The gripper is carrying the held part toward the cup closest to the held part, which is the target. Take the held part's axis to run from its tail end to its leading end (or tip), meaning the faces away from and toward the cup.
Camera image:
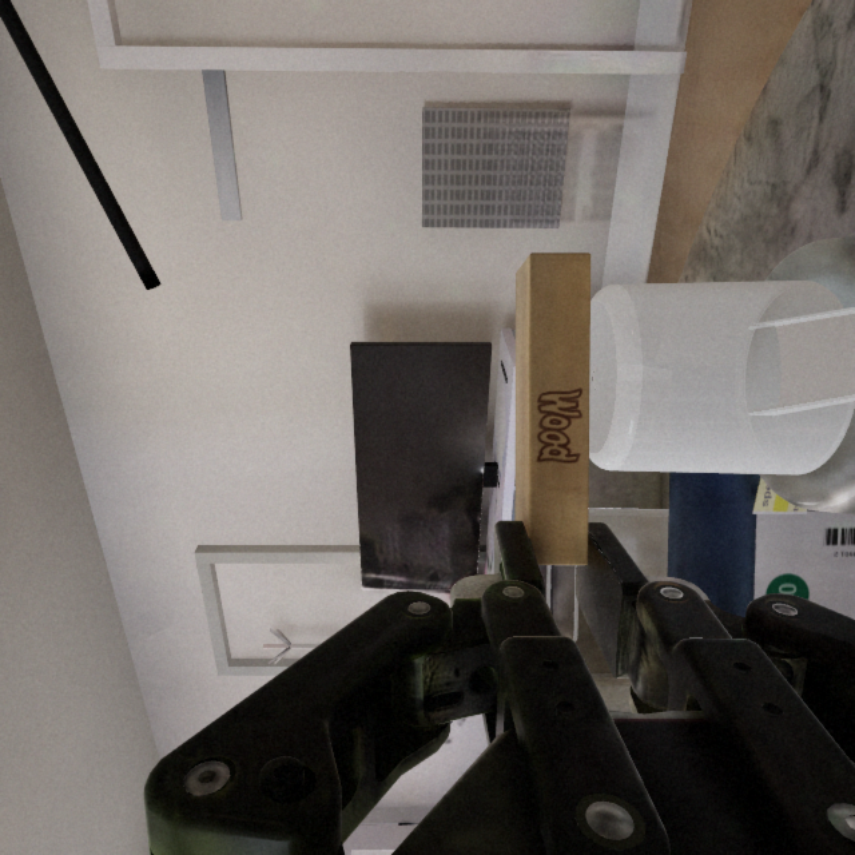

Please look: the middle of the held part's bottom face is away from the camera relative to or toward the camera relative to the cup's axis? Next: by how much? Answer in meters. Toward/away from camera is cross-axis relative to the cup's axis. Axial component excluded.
away, 0.009 m

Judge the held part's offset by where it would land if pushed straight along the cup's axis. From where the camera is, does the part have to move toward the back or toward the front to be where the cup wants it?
front
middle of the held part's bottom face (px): (577, 409)
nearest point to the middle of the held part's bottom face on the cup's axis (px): (587, 378)
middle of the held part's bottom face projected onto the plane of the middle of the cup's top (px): (583, 409)
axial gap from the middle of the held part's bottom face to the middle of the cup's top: 0.001 m
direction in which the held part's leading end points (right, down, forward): [1.00, -0.01, 0.00]
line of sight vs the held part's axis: 77 degrees
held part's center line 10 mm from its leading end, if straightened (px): (538, 409)
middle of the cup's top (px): (593, 378)
